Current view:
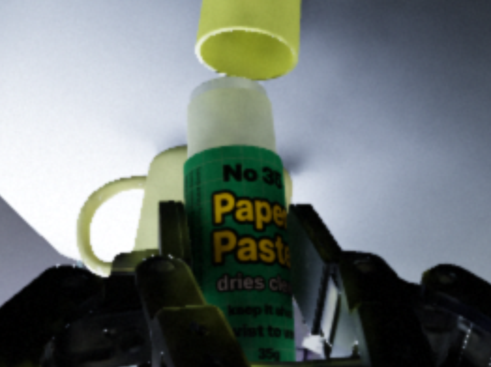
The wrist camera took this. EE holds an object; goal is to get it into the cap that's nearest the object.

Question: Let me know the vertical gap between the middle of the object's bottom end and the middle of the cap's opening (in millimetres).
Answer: 5 mm
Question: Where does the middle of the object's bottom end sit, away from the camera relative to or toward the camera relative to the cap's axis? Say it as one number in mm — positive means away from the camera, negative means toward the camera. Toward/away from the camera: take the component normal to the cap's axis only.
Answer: 18
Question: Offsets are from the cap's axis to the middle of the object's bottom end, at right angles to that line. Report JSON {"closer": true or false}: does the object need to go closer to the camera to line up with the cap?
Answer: {"closer": true}
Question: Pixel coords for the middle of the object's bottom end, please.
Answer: (228, 96)
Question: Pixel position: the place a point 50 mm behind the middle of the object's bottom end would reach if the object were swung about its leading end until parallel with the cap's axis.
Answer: (208, 251)
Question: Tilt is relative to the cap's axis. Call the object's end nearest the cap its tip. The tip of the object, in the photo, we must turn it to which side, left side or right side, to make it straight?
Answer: right
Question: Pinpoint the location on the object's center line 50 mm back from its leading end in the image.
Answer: (237, 248)
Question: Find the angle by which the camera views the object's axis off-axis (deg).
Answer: 59 deg
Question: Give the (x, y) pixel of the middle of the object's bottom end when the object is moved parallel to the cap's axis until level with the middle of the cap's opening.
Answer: (229, 83)
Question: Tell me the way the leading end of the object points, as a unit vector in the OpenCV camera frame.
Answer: [0.02, -0.92, 0.40]
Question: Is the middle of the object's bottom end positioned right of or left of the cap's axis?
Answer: Left
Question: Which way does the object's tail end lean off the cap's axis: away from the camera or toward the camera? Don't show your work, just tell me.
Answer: Toward
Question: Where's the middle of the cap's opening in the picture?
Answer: (246, 56)
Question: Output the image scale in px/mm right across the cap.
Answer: 3.4
